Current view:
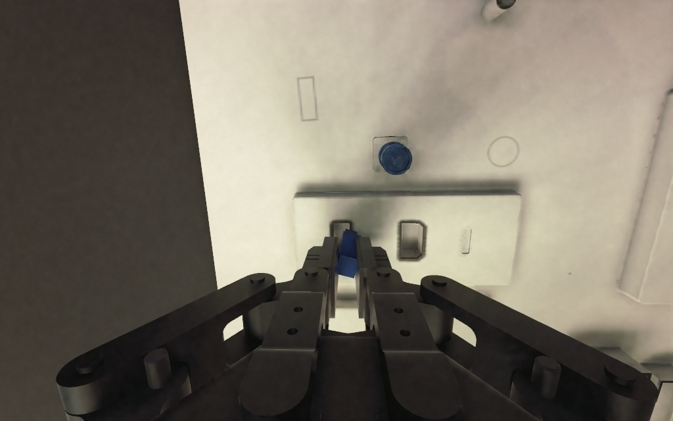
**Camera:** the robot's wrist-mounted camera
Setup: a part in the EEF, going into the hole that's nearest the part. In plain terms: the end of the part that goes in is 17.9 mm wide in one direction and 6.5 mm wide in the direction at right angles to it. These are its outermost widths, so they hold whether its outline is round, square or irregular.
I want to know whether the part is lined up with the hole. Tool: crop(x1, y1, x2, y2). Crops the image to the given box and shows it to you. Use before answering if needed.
crop(290, 180, 390, 280)
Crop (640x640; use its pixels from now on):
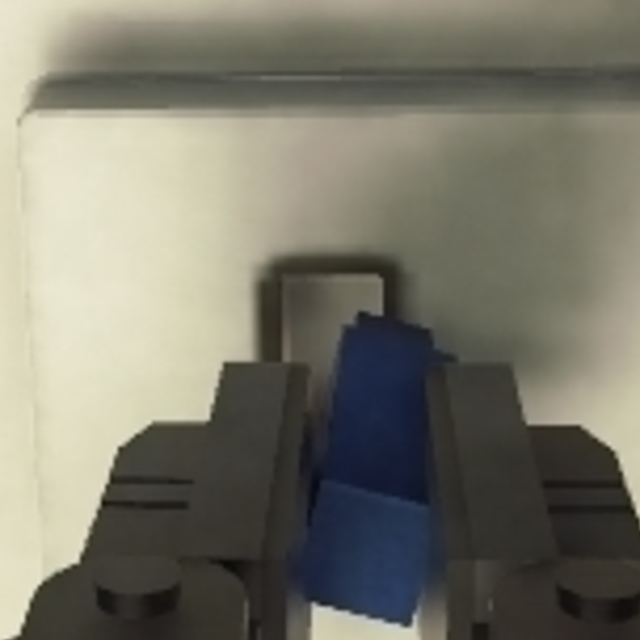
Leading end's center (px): (369, 417)
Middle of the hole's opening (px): (334, 390)
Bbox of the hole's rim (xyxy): [281, 278, 386, 499]
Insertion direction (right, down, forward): [0.04, -0.27, 0.96]
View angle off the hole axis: 21°
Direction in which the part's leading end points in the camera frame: [0.03, -0.26, 0.96]
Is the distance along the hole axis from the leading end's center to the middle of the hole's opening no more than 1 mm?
Yes
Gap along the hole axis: 0.7 mm
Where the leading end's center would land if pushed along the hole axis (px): (369, 414)
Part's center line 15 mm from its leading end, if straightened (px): (368, 491)
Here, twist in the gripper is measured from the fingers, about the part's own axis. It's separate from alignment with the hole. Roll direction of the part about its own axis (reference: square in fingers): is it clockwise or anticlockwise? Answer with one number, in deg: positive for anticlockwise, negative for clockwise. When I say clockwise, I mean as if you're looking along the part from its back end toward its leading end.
-13
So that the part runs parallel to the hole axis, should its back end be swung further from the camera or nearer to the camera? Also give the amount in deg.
1° further
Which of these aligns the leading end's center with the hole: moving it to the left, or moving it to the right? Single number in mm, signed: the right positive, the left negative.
-3.0
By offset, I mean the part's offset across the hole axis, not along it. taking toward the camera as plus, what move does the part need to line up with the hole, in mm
+1.9 mm
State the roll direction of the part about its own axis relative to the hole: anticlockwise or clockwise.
Clockwise
